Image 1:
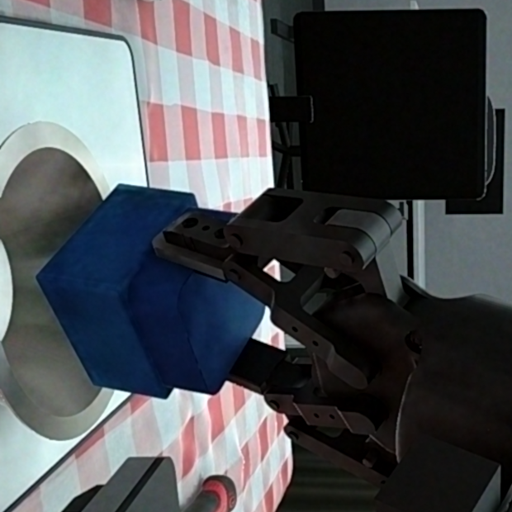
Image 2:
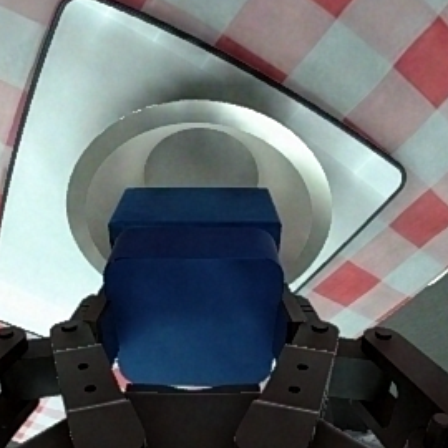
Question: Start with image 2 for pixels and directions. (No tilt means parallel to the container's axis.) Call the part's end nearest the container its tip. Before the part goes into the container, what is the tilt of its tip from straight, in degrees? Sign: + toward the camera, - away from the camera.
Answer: -14°
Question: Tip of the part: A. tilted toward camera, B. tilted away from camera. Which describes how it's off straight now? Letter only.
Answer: B
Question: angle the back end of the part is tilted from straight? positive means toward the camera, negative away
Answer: +14°
